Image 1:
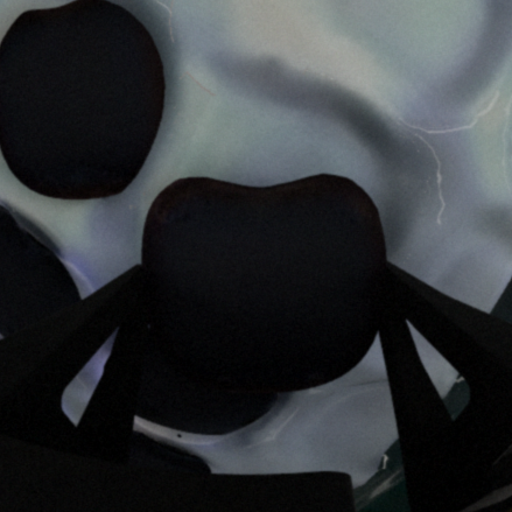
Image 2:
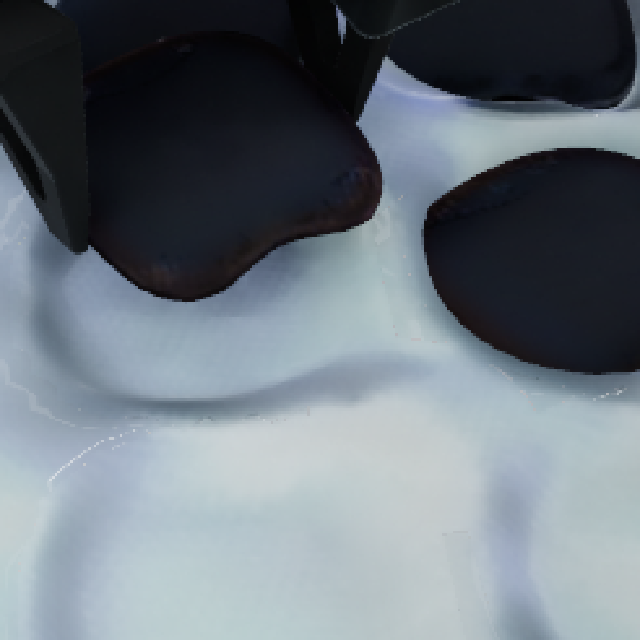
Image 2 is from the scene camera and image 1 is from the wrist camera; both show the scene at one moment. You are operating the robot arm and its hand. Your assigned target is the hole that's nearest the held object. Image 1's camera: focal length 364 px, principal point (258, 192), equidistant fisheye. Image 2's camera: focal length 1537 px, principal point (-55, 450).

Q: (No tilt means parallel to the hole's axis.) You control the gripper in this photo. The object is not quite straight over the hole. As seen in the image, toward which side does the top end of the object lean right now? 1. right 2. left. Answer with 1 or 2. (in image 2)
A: 1

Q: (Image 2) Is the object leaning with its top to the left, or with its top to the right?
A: Top to the right

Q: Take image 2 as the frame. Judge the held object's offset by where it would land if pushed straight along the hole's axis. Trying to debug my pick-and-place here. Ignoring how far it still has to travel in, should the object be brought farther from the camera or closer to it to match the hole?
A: Closer

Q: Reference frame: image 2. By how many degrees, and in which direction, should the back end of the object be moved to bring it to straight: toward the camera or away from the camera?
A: 7°, away from the camera

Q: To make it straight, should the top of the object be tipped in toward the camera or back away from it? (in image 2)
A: It should be tipped 7 degrees back away from the camera.

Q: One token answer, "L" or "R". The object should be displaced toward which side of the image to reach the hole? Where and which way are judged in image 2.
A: L

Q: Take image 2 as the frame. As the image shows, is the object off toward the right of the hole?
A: Yes
